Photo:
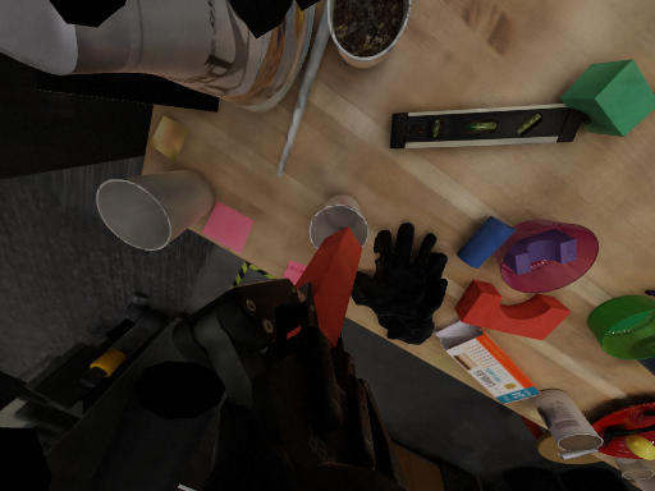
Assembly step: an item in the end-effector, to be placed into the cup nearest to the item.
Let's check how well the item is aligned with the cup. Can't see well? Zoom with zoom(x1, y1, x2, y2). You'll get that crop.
zoom(260, 170, 410, 320)
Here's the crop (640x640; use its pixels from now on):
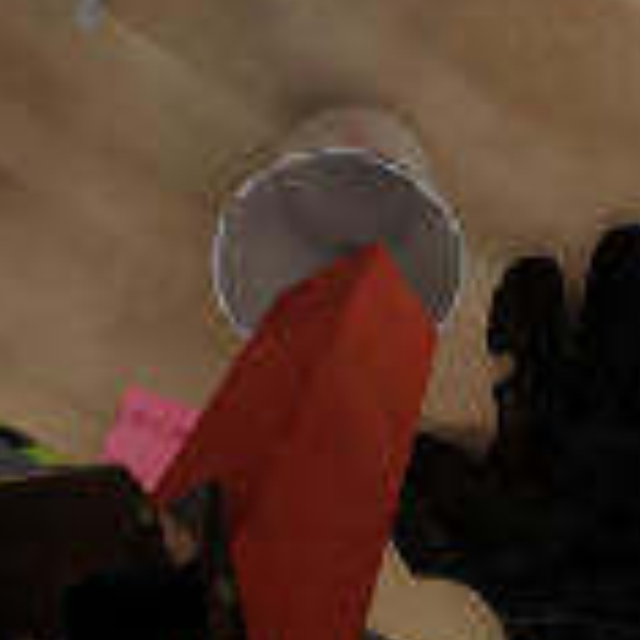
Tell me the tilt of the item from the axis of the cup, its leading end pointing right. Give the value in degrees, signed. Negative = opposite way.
+8
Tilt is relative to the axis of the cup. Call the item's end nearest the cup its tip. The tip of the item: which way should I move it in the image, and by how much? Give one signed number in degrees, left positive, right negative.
8°
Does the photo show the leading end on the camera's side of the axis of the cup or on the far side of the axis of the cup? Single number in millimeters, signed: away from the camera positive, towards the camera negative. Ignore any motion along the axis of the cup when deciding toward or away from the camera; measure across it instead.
+4.9
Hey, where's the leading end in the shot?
(358, 313)
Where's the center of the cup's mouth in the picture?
(336, 272)
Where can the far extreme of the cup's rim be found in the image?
(321, 374)
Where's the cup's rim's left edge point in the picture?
(217, 254)
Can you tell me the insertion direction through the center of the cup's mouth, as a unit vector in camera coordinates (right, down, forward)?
[0.12, -0.47, 0.87]
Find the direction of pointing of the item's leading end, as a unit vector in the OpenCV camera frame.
[0.25, -0.44, 0.86]
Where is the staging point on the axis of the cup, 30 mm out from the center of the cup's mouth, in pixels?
(328, 318)
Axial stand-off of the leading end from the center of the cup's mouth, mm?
Can't tell exactly at this size: roughly 0 to 31 mm. A closer look would settle it.
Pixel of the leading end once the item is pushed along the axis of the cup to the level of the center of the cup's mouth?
(361, 290)
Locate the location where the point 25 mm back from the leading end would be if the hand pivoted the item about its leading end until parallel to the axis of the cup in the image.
(353, 356)
